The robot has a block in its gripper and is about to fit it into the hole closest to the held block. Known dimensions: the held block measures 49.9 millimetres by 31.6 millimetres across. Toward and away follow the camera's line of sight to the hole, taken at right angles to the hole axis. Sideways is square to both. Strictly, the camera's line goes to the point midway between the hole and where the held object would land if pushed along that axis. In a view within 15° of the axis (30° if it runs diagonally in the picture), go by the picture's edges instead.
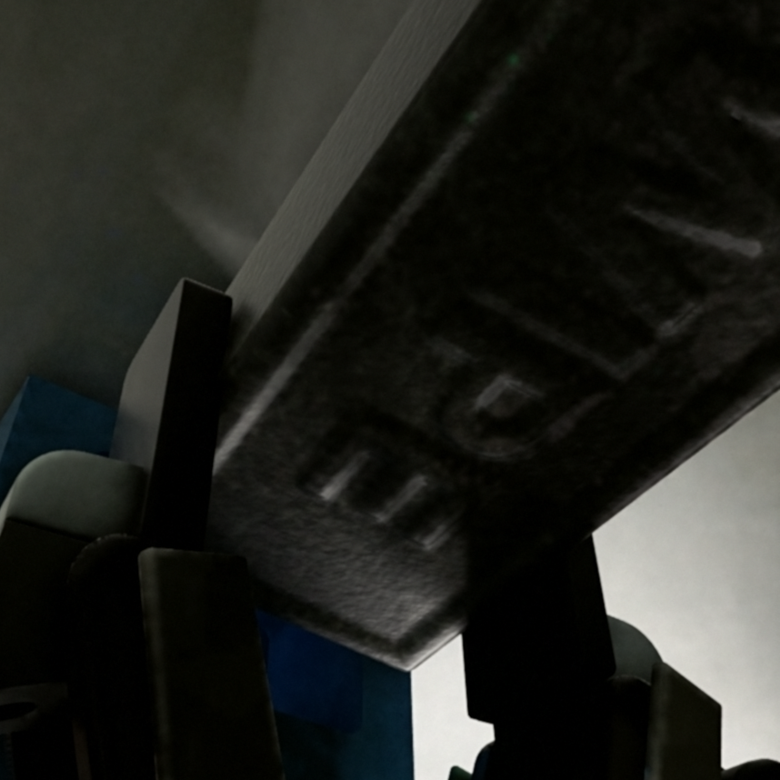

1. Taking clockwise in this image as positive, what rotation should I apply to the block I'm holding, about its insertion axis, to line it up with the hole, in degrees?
-6°

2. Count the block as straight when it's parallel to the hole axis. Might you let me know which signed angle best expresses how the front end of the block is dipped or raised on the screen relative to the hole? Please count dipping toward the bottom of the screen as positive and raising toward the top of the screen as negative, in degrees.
+4°

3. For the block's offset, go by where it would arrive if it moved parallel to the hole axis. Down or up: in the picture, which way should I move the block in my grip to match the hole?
down

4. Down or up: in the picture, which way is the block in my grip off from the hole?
up

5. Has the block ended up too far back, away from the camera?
Yes

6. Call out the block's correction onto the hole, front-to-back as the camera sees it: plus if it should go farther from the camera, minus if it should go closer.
-6 mm

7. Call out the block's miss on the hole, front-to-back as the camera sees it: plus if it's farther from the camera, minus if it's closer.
+6 mm
